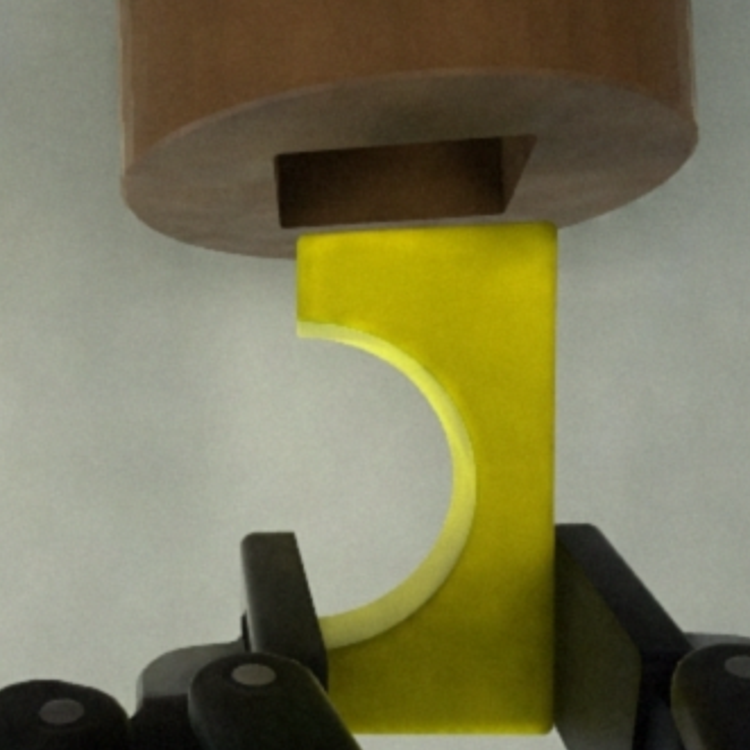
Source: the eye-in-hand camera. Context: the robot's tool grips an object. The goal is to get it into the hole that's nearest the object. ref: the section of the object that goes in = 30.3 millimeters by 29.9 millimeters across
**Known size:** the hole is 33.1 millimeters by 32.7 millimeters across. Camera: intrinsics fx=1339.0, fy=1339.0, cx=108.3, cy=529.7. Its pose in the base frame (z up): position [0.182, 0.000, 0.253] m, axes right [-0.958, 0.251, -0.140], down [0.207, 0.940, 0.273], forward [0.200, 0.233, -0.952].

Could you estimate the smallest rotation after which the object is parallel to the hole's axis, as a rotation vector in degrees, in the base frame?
[8, -2, 1]

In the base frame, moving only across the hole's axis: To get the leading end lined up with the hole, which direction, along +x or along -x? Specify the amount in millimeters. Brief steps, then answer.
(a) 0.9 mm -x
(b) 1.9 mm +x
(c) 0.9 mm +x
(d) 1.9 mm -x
Move right ≈ -2.0 mm, along [-0.99, 0.15, 0.07]
Move farther from the camera ≈ 12.7 mm, along [-0.01, 0.34, -0.94]
x: -2.0 × -0.99 + 12.7 × -0.01 = 1.9 mm
Answer: b

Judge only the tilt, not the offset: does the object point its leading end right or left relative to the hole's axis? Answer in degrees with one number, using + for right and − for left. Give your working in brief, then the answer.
Leading end at (414, 242)
50 mm back along its center line: (418, 634)
If it were straight, that would be at (431, 639)
The difference has a component of 12.9 px left
At about 8.13 px/mm, that's 12.9 / 8.13 = 1.6 mm
Its tail end leans asin(1.6 / 50) = 2° that way, so its leading end points right
Answer: 2

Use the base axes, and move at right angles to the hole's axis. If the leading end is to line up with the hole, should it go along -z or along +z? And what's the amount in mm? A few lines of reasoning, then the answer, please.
Move right ≈ -2.0 mm, along [-0.99, 0.15, 0.07]
Move farther from the camera ≈ 12.7 mm, along [-0.01, 0.34, -0.94]
z: -2.0 × 0.07 + 12.7 × -0.94 = -12.1 mm
Answer: 12.1 mm -z

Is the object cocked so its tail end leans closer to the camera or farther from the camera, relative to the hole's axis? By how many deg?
8 degrees farther

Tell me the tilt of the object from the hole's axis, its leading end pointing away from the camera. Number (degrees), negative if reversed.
-8

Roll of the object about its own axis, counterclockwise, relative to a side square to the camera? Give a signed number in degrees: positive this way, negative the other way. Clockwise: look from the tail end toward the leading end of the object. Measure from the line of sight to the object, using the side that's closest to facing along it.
-5

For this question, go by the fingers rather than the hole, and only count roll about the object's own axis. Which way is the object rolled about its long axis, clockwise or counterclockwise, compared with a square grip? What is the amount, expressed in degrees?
6 degrees counterclockwise

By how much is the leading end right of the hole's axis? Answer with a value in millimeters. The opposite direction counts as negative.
2.0

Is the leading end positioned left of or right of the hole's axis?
right

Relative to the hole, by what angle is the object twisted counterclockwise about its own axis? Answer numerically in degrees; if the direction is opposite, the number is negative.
-1

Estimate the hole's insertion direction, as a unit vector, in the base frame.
[-0.17, -0.93, -0.34]

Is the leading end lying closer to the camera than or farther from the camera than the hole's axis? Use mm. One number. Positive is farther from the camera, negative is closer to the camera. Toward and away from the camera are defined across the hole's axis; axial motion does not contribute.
-12.7

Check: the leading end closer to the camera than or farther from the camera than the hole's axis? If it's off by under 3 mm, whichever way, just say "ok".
closer

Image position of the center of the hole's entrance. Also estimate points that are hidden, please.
(397, 186)

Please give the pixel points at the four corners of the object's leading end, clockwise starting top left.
(296, 231), (559, 218), (516, 251), (296, 261)

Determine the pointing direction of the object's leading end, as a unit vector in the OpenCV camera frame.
[-0.03, -1.00, -0.08]

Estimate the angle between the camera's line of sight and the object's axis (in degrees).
83

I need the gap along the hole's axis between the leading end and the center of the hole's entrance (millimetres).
11.4

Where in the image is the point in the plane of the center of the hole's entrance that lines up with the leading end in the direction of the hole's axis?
(411, 153)

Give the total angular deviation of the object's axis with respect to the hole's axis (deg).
9
